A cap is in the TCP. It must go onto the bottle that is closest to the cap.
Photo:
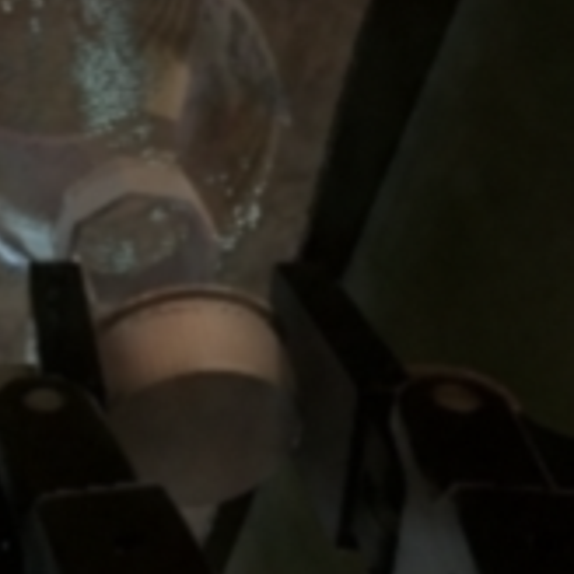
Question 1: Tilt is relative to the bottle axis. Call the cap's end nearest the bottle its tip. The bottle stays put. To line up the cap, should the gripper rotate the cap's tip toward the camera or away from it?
Rotate the tip 7° away from the camera.
